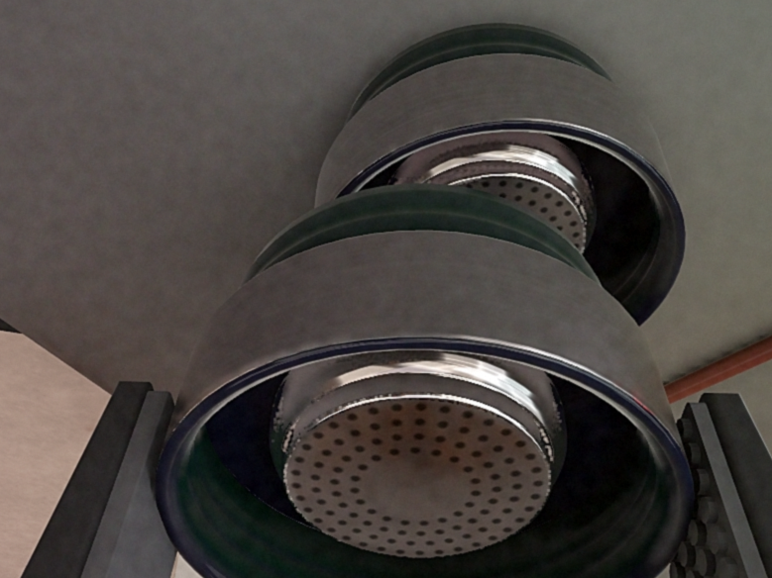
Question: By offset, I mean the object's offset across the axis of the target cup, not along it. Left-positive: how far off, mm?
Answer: 13.6 mm

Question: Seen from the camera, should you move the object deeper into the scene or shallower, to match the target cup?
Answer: Deeper

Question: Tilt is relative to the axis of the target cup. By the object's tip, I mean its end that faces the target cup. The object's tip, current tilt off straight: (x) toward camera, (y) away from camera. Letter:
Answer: y
